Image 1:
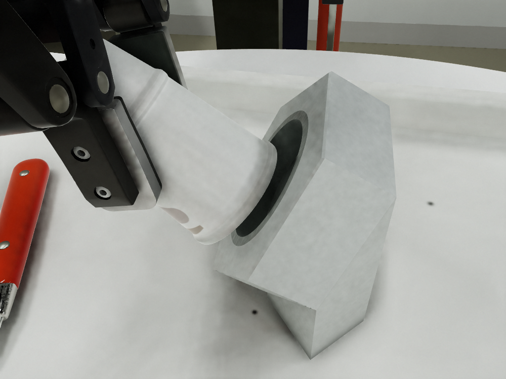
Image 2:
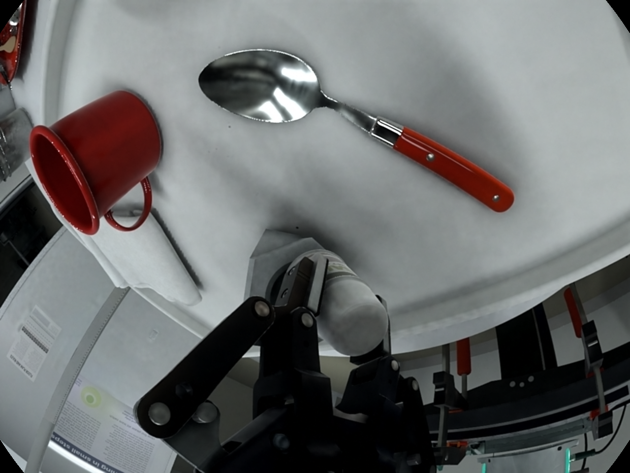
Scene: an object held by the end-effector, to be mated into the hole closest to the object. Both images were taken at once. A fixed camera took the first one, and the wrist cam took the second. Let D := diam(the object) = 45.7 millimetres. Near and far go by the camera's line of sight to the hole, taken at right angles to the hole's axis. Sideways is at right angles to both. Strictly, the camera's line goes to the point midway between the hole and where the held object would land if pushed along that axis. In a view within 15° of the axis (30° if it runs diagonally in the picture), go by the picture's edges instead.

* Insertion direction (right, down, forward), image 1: [0.87, 0.43, 0.25]
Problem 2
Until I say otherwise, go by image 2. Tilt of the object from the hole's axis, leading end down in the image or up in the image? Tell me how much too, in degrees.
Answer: 13 degrees up
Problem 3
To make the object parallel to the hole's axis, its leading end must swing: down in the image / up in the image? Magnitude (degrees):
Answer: 13 degrees down
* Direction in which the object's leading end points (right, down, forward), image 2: [-0.27, -0.14, 0.95]
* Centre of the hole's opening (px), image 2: [302, 298]
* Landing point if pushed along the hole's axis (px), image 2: [314, 281]
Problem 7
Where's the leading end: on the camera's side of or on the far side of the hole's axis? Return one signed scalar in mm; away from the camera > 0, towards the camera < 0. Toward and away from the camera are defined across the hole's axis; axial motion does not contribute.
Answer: 3.2
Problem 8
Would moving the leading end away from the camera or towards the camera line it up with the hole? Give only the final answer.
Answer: Towards
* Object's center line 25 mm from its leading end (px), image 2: [329, 295]
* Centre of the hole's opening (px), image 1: [266, 177]
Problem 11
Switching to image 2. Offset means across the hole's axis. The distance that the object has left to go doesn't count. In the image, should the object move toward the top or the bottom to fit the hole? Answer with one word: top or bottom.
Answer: bottom
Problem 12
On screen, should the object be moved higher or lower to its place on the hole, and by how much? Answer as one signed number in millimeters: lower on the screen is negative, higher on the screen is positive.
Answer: -13.7 mm
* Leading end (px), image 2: [317, 282]
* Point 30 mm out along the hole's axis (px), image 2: [320, 307]
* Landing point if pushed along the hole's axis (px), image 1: [248, 198]
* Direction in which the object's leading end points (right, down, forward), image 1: [0.74, 0.56, 0.38]
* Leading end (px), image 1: [235, 192]
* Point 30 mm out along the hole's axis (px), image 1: [190, 139]
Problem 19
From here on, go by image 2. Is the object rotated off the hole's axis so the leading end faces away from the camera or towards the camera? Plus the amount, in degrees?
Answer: 2 degrees away
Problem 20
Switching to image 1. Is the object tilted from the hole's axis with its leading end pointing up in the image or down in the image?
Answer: Down
